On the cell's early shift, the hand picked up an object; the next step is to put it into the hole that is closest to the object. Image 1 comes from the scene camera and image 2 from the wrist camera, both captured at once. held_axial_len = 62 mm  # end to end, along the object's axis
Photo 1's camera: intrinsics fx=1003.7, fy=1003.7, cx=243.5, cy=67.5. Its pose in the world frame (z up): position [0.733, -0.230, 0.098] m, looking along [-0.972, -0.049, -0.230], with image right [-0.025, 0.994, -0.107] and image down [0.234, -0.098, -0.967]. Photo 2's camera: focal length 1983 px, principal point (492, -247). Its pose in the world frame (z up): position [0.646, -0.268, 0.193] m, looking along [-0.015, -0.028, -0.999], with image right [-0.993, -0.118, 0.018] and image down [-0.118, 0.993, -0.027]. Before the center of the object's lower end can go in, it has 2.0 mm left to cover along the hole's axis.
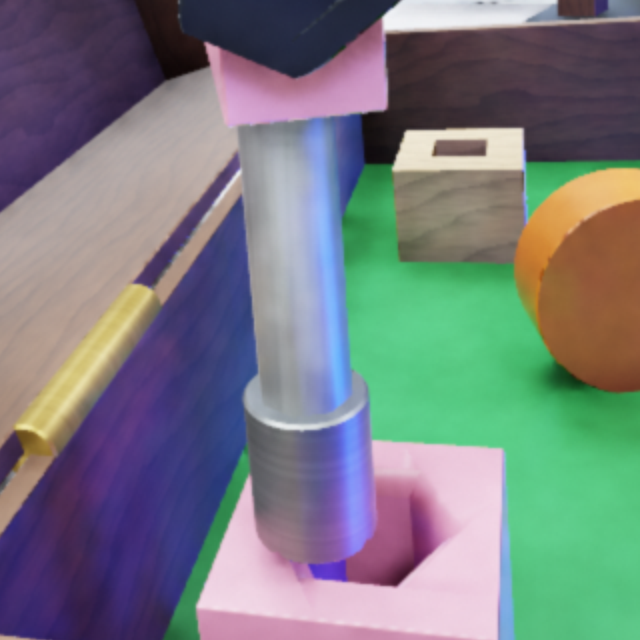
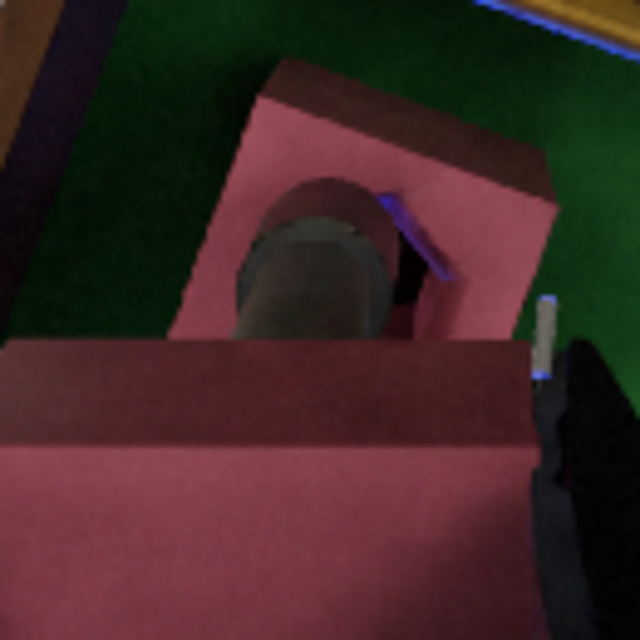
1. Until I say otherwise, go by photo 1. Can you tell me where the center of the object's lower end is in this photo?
(315, 522)
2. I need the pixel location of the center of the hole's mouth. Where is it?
(363, 519)
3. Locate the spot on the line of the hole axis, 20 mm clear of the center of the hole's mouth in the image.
(346, 331)
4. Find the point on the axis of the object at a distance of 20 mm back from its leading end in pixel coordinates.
(300, 329)
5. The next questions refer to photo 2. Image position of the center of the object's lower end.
(328, 248)
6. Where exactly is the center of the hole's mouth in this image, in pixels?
(353, 303)
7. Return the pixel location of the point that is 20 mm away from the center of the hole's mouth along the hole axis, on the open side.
(338, 374)
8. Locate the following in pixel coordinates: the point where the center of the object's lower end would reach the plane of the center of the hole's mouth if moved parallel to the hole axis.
(329, 243)
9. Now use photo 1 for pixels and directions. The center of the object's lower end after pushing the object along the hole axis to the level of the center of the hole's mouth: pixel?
(317, 540)
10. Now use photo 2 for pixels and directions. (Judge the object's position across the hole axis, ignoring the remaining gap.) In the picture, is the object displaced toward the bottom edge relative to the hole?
No
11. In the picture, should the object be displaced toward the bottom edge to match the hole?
Yes
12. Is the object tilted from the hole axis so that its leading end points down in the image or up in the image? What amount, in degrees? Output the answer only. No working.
Up, 1 degree
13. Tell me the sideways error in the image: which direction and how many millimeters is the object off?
Left, 2 mm
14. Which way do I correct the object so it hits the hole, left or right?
right
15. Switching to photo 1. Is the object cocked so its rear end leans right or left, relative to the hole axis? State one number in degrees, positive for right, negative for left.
1
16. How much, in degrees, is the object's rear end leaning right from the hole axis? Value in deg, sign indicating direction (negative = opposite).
1
